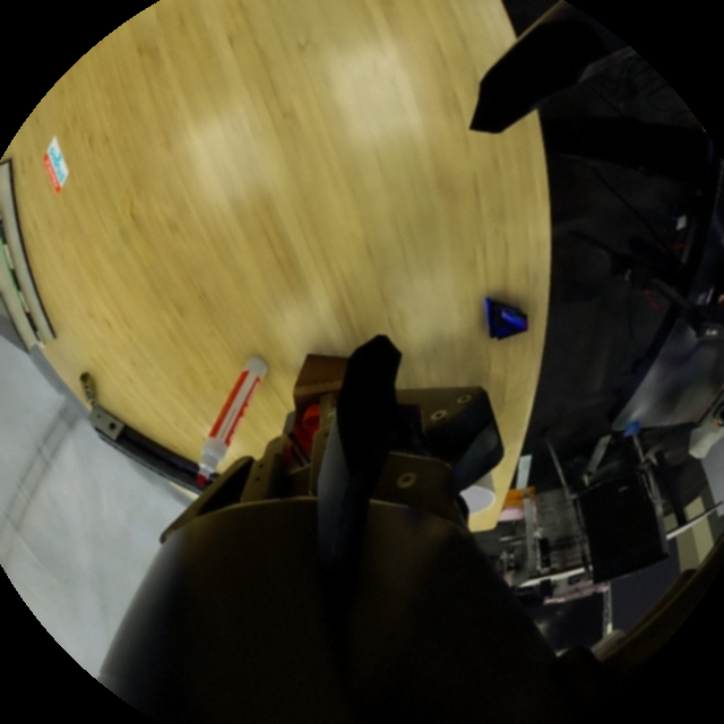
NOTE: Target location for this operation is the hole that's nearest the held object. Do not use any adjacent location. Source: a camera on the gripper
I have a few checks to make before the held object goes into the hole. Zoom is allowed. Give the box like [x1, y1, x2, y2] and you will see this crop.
[260, 350, 380, 470]
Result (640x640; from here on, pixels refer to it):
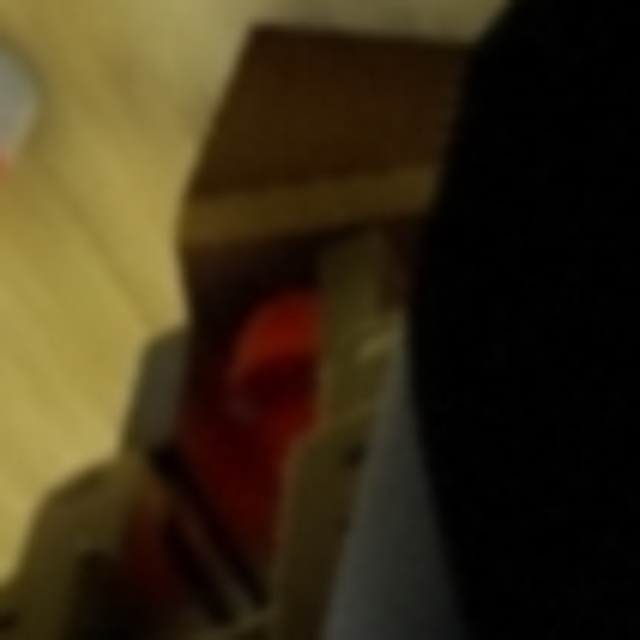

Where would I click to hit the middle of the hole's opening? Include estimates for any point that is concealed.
(309, 348)

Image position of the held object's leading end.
(306, 352)

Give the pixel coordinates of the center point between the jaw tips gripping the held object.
(301, 362)

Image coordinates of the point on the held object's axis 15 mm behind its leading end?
(307, 403)

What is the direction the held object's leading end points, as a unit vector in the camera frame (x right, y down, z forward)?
[-0.15, -0.19, 0.97]

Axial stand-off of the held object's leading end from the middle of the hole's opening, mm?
1 mm

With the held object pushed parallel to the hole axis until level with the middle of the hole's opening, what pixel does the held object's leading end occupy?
(306, 349)

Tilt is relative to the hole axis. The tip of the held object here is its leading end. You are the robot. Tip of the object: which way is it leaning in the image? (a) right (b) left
a

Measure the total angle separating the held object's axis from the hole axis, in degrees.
3
